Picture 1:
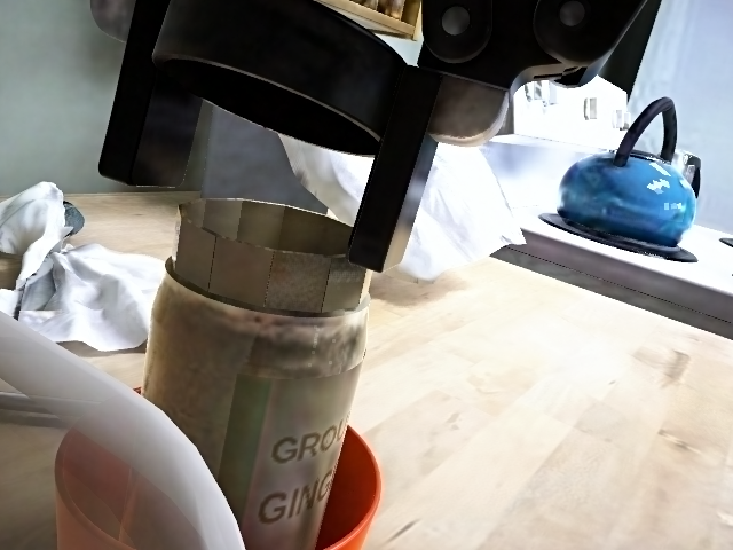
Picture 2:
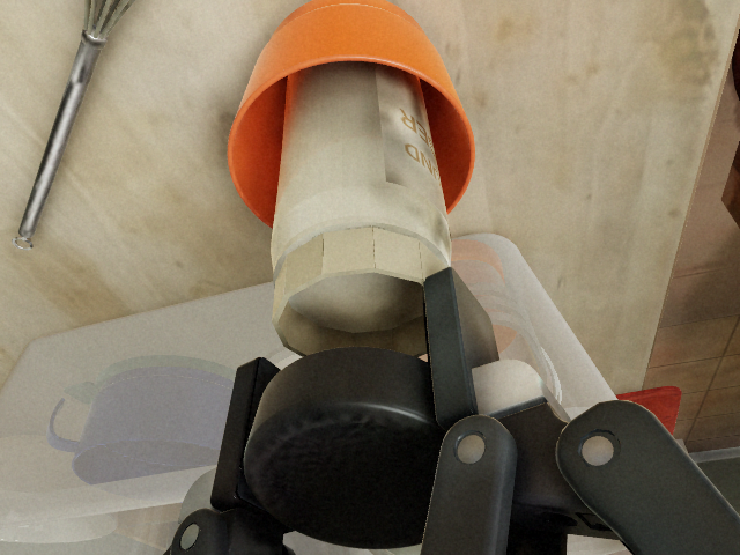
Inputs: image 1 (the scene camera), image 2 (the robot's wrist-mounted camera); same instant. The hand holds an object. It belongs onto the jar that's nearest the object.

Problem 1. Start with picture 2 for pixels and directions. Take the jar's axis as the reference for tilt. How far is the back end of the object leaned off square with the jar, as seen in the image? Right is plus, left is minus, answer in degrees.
-6°
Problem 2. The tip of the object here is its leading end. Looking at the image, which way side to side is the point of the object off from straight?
Right
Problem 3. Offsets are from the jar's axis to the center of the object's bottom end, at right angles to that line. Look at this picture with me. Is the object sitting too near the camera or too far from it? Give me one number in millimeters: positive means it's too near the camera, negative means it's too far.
-6.2 mm
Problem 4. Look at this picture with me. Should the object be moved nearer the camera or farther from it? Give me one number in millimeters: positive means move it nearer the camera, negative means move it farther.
+6.2 mm
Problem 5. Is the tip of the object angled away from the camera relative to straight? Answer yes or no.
yes
